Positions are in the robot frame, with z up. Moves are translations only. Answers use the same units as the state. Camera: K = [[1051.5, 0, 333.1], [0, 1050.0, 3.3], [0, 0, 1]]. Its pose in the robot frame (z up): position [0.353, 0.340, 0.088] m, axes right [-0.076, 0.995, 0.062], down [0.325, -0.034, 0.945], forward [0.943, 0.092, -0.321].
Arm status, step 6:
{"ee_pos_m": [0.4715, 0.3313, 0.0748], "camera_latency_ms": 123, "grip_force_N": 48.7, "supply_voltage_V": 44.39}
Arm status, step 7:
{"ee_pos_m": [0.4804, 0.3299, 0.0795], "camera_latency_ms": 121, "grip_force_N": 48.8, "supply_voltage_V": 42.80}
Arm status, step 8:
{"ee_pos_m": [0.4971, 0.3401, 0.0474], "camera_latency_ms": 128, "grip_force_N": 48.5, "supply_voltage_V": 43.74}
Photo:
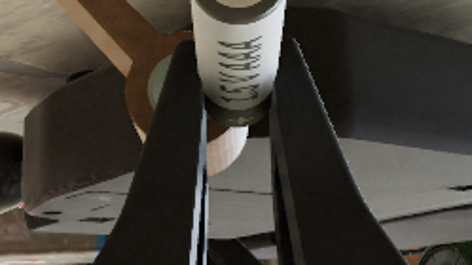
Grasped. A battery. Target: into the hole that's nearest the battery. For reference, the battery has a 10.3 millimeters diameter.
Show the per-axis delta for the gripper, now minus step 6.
[0.0256, 0.0088, -0.0274]
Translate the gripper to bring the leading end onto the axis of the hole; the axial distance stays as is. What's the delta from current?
[0.0000, -0.0089, -0.0103]
